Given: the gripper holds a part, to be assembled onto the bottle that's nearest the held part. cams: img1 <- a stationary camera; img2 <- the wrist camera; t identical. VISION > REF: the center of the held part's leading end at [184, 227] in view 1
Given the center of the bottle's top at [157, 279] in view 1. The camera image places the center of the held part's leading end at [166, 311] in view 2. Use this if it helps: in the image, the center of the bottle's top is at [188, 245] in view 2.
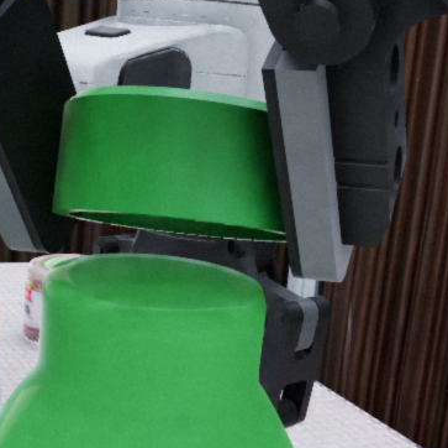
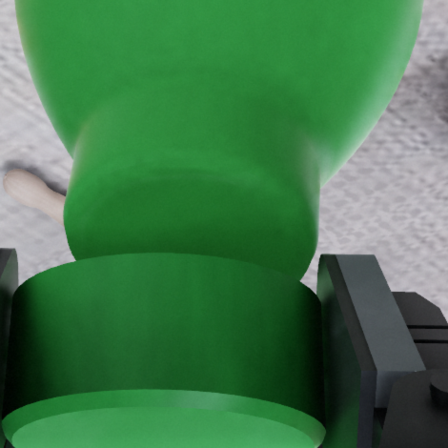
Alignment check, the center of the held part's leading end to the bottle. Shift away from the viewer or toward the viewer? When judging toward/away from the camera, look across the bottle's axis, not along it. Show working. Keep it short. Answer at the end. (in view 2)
View 2: leading end at [166, 311], bottle at [188, 245]
View 1: leading end at [184, 227], bottle at [157, 279]
Let g be the gap along the axis, d the offset away from view 2's camera, and s the offset to the right in view 2
s ≈ -1.7 mm
In view 2 it looks 8.8 mm out along the axis: 0.8 g + 0.6 d = 8.8
In view 1 it looks 8.4 mm out along the axis: 0.97 g + 0.23 d + 0.11 s = 8.4
Solving: g = 7.9 mm, d = 4.2 mm
Answer: toward
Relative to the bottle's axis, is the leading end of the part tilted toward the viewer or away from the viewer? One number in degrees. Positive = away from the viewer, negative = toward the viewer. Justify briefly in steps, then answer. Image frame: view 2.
If it were straight, the part would be seen about 56° from end-on
It's seen about 70° from end-on
Its rear end leans 70 - 56 = 14° away from the viewer, so its leading end points toward the viewer
Answer: -14
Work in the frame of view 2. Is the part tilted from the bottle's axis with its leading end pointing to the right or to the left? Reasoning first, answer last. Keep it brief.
Leading end at [166, 311]
10 mm back along its center line: [164, 387]
If it were straight, that would be at [158, 378]
The difference has a component of 7.4 px to the right
At about 8.01 px/mm, that's 7.4 / 8.01 = 0.9 mm
Its rear end leans asin(0.9 / 10) = 5° that way, so its leading end points to the left
Answer: left
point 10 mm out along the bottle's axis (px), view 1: [163, 215]
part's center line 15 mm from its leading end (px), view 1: [194, 130]
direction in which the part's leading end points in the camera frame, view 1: [-0.11, 0.99, -0.03]
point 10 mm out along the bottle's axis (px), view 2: [180, 308]
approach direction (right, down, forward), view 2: [0.09, -0.73, 0.67]
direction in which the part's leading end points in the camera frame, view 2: [0.02, -0.88, 0.47]
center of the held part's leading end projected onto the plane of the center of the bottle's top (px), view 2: [173, 262]
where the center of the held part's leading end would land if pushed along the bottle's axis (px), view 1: [179, 276]
